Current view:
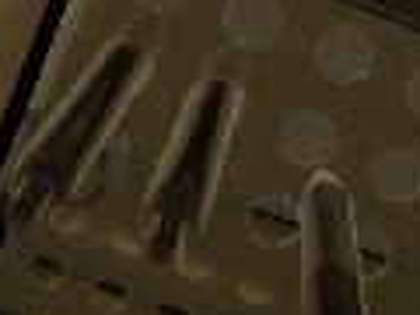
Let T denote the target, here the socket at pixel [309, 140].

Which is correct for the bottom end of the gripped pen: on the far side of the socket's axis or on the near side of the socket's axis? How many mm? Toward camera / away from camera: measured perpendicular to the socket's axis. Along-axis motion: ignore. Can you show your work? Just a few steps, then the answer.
Leading end at (323, 176), socket at (309, 140)
Gap along the axis ≈ 0.9 mm
Pushed straight in, it lands at (322, 175)
Its miss has a component of 36.9 px to the far side
Scale that way ≈ 4.64 px/mm
Offset = 36.9 / 4.64 = 8.0 mm
=> far side, 8.0 mm
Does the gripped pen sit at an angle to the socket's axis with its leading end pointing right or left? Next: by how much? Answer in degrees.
right, 1 degree
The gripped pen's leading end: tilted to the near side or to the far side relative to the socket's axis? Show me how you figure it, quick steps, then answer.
If it were straight, the gripped pen would be seen about 18° from end-on
It's seen about 21° from end-on
Its tail end leans 21 - 18 = 3° to the far side, so its leading end points to the near side
=> near side
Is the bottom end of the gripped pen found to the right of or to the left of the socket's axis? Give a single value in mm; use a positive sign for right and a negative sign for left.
1.9
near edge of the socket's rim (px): (305, 114)
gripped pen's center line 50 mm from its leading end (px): (332, 281)
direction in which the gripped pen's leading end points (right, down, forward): [-0.04, -0.22, 0.97]
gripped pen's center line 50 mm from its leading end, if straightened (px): (335, 263)
